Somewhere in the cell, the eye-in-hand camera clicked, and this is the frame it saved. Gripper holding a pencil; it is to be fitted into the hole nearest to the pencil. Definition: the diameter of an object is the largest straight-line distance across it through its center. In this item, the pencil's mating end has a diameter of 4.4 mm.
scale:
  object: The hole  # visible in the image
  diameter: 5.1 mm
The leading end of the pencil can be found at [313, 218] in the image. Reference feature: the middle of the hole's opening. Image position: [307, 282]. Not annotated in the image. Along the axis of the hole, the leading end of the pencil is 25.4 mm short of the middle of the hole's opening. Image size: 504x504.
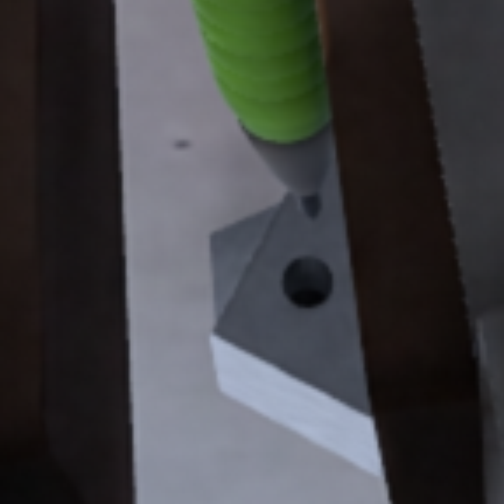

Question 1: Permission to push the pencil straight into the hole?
No. Tilt the pencil's rear end 5 degrees to the right and 4 degrees nearer to the camera, pivoting on its leading end. Move the pencil 0.6 mm to the left and 2.4 mm further from the camera. Then slide it straight in.
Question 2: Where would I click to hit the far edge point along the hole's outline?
[307, 256]
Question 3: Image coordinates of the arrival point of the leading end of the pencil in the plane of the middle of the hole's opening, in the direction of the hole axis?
[314, 306]
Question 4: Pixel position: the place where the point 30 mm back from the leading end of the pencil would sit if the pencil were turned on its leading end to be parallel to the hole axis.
[313, 73]
